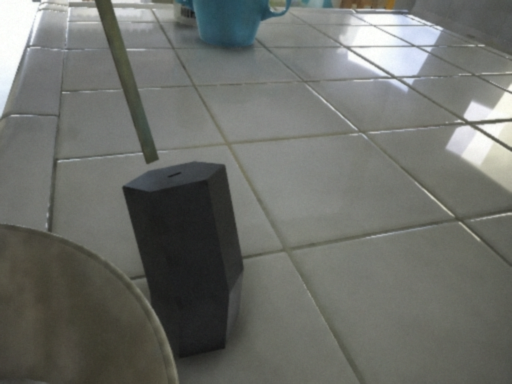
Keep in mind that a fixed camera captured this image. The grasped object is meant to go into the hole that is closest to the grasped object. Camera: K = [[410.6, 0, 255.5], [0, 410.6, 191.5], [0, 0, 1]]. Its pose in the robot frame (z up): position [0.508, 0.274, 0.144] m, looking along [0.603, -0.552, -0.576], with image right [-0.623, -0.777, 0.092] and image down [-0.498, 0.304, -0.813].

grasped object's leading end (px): (152, 161)
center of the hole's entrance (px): (174, 174)
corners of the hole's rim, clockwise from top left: (166, 176), (179, 172), (182, 172), (169, 177)
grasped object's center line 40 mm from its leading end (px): (116, 43)
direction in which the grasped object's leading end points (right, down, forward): [0.19, 0.91, 0.38]
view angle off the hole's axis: 77 deg
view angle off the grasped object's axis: 75 deg
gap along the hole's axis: 5 mm
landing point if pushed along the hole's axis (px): (156, 175)

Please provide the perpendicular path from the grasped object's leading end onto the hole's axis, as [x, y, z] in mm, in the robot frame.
[-6.9, -3.7, 2.8]

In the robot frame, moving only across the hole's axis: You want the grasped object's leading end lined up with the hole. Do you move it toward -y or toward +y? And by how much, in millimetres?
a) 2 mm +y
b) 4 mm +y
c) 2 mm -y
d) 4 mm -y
d

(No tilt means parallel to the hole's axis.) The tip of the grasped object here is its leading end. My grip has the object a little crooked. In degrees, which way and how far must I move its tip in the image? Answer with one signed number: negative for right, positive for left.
4°

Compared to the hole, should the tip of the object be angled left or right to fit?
Left.

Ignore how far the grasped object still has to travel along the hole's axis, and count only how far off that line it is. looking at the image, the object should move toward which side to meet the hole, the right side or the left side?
the right side

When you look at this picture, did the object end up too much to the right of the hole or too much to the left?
left

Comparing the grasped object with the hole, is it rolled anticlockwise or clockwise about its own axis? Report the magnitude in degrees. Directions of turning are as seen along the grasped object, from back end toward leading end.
Hard to tell from this view: somewhere between 29 deg clockwise and 5 deg anticlockwise. I'd look again from closer, or from another side.

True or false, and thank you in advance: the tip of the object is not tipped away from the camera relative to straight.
False

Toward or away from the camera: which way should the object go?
Toward the camera

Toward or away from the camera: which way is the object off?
Away from the camera

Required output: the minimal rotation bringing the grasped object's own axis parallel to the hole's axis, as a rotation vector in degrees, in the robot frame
[4, 2, -2]
